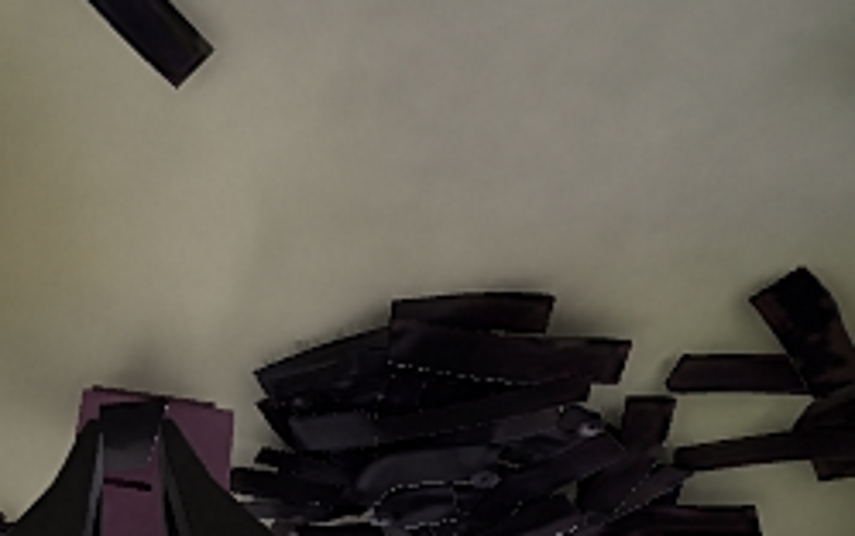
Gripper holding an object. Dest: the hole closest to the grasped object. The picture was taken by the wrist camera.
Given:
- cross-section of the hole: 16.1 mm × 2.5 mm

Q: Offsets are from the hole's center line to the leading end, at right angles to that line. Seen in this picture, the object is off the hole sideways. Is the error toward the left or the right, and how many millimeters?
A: Toward the left, 1.9 mm

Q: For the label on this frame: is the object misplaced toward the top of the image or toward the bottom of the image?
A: Top

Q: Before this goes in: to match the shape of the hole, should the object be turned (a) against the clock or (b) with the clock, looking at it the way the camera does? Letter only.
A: b

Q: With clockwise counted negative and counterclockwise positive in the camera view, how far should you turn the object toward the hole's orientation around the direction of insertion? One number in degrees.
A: -14.2°
